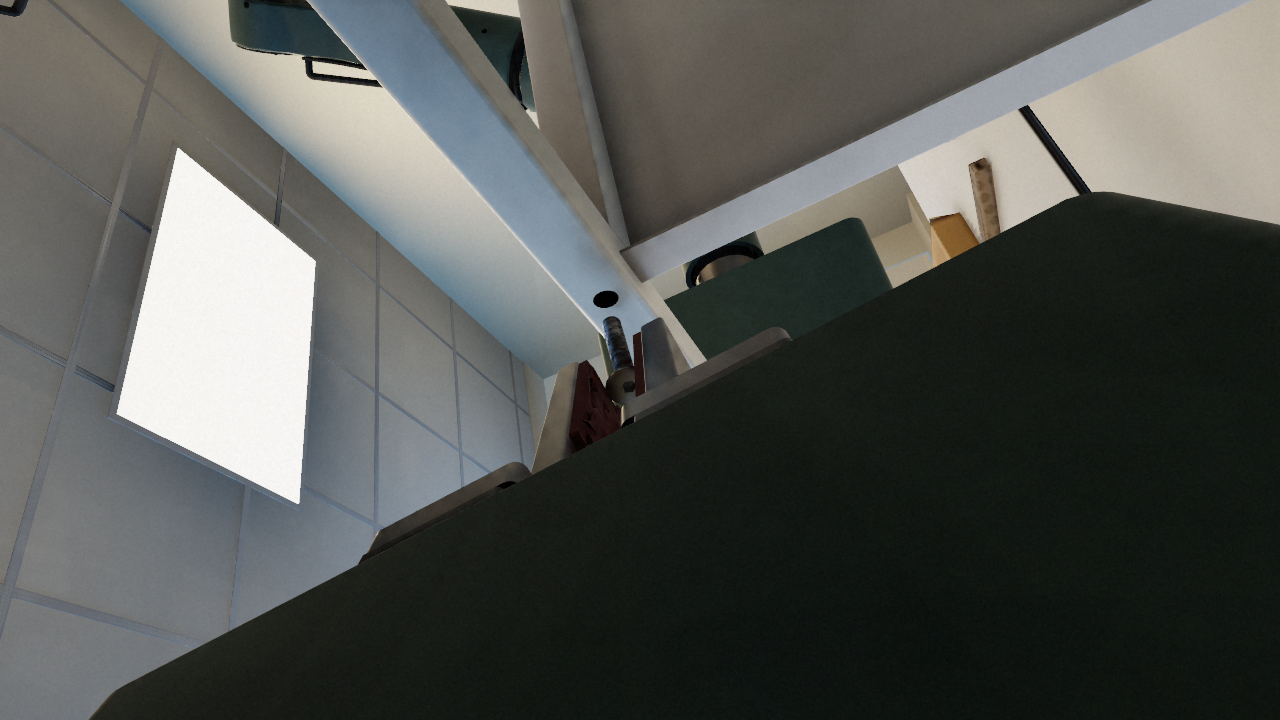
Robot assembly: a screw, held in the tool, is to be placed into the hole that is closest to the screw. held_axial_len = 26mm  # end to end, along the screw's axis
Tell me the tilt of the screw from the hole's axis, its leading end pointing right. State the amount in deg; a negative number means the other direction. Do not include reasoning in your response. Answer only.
-2
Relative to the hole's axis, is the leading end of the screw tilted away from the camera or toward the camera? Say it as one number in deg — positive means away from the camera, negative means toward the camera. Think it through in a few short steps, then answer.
If it were straight, the screw would be seen about 50° from end-on
It's seen about 35° from end-on
Its back end leans 50 - 35 = 15° toward the camera, so its leading end points away from the camera
=> 15
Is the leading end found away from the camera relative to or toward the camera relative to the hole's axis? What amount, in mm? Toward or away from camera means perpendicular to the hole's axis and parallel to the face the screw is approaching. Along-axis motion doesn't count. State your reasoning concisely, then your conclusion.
Leading end at [610, 322], hole at [605, 299]
Gap along the axis ≈ 4.5 mm
Pushed straight in, it lands at [608, 309]
Its miss has a component of 10.3 px away from the camera
Scale that way ≈ 2.67 px/mm
Offset = 10.3 / 2.67 = 3.9 mm
=> Away, 3.9 mm
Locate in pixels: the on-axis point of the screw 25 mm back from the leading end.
[628, 384]
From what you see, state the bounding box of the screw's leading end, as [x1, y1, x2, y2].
[601, 314, 620, 330]
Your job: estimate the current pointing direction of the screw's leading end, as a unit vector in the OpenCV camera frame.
[-0.18, -0.59, 0.79]
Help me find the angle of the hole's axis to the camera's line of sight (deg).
48°
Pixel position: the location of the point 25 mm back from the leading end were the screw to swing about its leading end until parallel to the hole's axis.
[627, 405]
